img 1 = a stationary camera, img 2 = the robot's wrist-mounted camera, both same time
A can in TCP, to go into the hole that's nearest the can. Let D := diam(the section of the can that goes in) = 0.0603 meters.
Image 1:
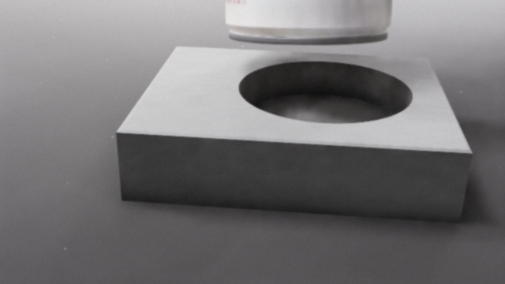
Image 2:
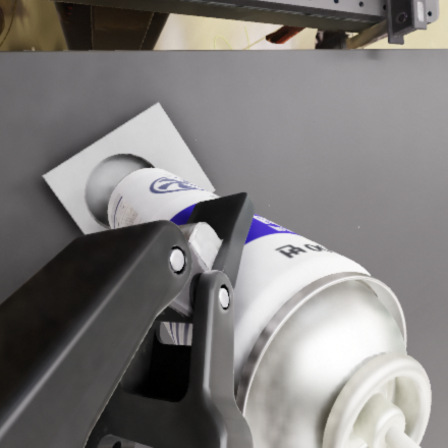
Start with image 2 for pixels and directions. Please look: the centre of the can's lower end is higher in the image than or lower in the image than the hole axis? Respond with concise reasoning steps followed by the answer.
Leading end at [146, 206], hole at [125, 192]
Gap along the axis ≈ 13.4 mm
Pushed straight in, it lands at [144, 203]
Its miss has a component of 11.8 px toward the bottom of the picture
Scale that way ≈ 1.27 px/mm
Offset = 11.8 / 1.27 = 9.3 mm
So: Lower
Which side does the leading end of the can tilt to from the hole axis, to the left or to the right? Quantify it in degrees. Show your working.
Leading end at [146, 206]
50 mm back along its center line: [171, 228]
If it were straight, that would be at [159, 217]
The difference has a component of 11.5 px to the right
At about 1.63 px/mm, that's 11.5 / 1.63 = 7.1 mm
Its rear end leans asin(7.1 / 50) = 8° that way, so its leading end points to the left
So: Left, 8°
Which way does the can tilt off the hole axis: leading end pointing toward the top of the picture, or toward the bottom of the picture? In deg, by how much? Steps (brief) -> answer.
Leading end at [146, 206]
50 mm back along its center line: [171, 228]
If it were straight, that would be at [159, 217]
The difference has a component of 11.5 px toward the bottom of the picture
At about 1.67 px/mm, that's 11.5 / 1.67 = 6.9 mm
Its rear end leans asin(6.9 / 50) = 8° that way, so its leading end points toward the top of the picture
So: Up, 8°
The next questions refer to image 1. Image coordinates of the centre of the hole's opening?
[324, 88]
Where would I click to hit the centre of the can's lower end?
[307, 38]
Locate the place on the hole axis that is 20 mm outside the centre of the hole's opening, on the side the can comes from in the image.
[328, 33]
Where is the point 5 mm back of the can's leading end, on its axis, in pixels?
[307, 24]
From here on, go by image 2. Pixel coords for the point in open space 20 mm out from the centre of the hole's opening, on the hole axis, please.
[127, 195]
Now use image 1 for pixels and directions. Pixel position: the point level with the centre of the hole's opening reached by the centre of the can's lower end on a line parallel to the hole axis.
[305, 72]
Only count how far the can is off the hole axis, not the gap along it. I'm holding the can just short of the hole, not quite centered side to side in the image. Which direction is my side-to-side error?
Leftward.
